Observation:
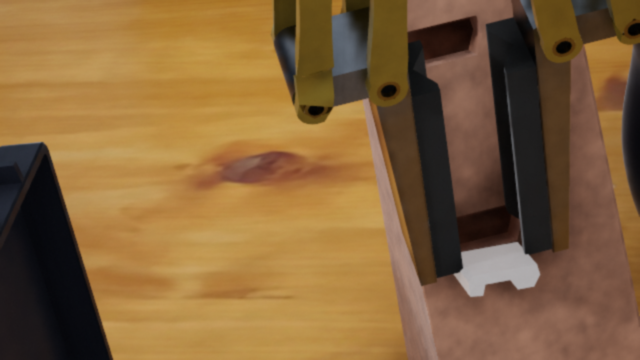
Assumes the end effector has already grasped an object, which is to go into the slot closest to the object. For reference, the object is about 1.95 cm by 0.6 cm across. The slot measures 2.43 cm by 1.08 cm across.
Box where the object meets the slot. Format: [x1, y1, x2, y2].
[390, 170, 540, 320]
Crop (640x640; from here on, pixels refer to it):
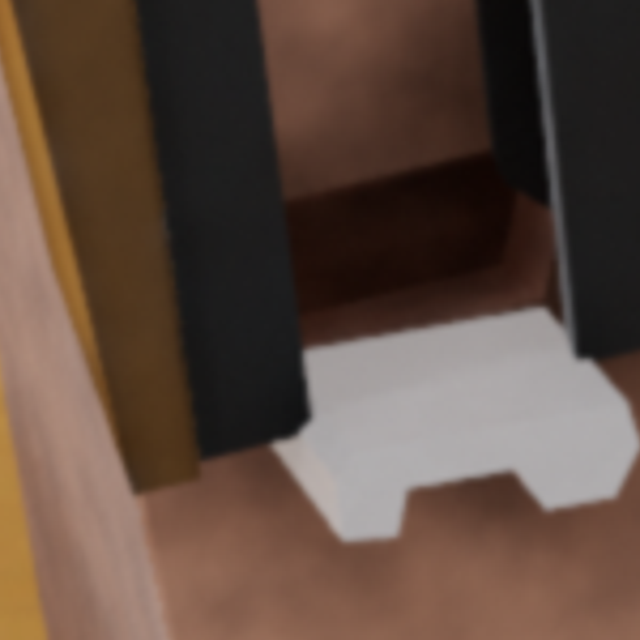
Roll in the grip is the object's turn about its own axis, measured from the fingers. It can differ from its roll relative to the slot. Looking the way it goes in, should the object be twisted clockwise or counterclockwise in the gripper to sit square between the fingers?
It should be twisted counterclockwise in the gripper.
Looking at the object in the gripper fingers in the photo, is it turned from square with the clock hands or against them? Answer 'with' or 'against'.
with
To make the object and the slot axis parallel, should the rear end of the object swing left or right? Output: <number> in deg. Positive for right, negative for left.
-2
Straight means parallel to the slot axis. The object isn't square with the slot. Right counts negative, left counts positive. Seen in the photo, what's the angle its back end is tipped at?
-2°
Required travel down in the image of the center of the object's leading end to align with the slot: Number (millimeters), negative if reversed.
-5.7
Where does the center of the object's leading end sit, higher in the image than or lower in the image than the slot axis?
Lower
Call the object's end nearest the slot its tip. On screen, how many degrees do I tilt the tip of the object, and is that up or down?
5°, down
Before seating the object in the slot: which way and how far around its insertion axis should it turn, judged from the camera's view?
counterclockwise 4°
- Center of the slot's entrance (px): (384, 259)
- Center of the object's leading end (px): (410, 375)
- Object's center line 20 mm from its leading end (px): (482, 465)
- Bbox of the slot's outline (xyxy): [199, 138, 562, 371]
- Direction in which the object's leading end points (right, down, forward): [-0.16, -0.25, 0.96]
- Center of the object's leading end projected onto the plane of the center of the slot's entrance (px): (379, 345)
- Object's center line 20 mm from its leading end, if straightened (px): (474, 438)
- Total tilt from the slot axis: 5°
